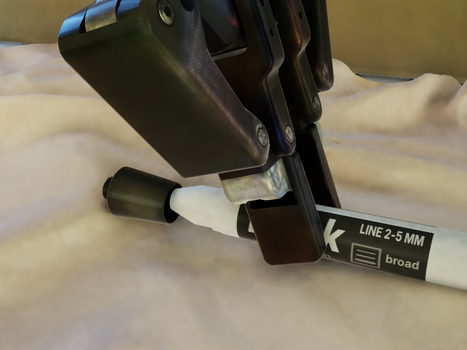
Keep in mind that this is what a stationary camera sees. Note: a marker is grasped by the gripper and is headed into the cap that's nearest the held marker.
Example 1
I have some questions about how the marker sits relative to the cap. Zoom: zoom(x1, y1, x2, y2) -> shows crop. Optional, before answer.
zoom(120, 130, 270, 280)
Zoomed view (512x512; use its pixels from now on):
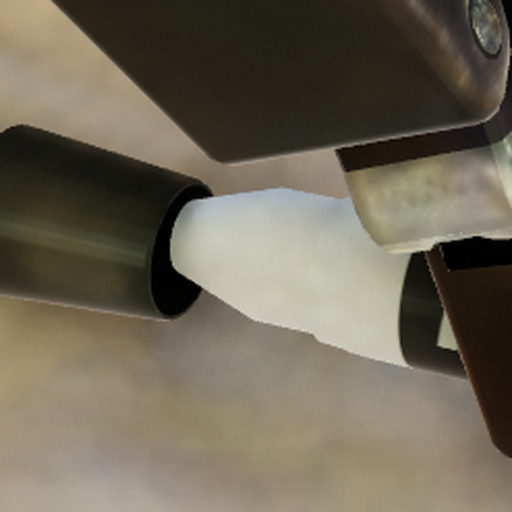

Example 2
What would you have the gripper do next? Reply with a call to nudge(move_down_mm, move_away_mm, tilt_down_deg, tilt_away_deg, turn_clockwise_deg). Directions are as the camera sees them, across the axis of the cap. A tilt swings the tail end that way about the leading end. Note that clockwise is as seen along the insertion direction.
nudge(1.6, 0.9, 1, 0, 0)

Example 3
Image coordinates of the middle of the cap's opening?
(184, 250)

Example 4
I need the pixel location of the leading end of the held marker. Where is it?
(188, 236)

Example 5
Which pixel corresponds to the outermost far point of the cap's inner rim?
(212, 257)

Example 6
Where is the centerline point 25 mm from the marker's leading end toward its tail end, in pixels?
(399, 282)

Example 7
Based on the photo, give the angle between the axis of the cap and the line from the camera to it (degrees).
63.6°

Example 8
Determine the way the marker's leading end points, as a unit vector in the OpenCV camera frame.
[-0.91, -0.18, 0.37]

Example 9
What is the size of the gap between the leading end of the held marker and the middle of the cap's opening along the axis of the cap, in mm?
0.5 mm

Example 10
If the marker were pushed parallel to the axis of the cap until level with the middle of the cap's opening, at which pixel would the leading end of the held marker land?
(184, 235)

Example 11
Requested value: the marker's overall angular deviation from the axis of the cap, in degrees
0.9°
